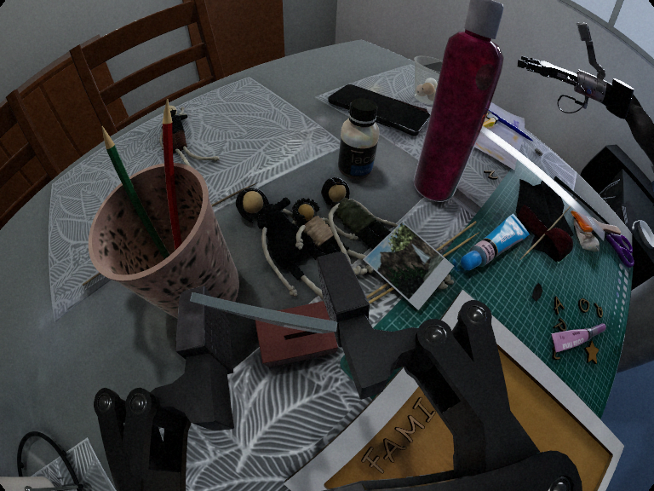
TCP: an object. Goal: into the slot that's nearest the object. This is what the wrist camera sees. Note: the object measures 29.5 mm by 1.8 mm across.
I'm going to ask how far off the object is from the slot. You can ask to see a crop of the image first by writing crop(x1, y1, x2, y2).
crop(230, 240, 380, 390)
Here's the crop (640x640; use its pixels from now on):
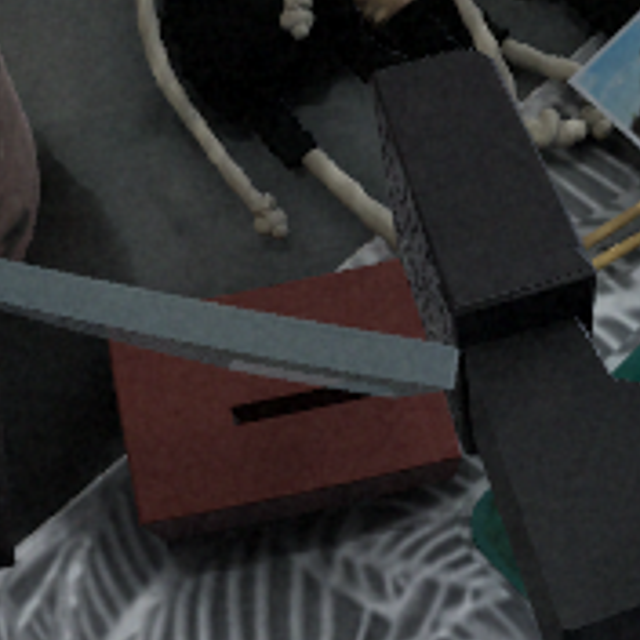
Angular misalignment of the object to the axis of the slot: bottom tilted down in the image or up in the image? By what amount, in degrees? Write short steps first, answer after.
Bottom at (313, 379)
50 mm back along its center line: (294, 373)
If it were straight, that would be at (296, 294)
The difference has a component of 76.3 px down in the image
At about 6.83 px/mm, that's 76.3 / 6.83 = 11.2 mm
Its top leans asin(11.2 / 50) = 13° that way, so its bottom points up in the image
Answer: up, 13°
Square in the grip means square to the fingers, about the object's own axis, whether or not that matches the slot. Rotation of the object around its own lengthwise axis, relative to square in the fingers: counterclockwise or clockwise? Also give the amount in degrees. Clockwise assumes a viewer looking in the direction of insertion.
clockwise, 25°
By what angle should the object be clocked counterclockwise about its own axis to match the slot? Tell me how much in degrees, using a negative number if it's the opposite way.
23
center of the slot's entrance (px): (315, 398)
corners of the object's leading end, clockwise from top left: (235, 360), (392, 388), (390, 397), (234, 370)
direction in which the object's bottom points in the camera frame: [-0.03, 0.31, 0.95]
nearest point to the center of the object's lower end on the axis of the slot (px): (314, 392)
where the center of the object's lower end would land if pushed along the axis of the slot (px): (314, 386)
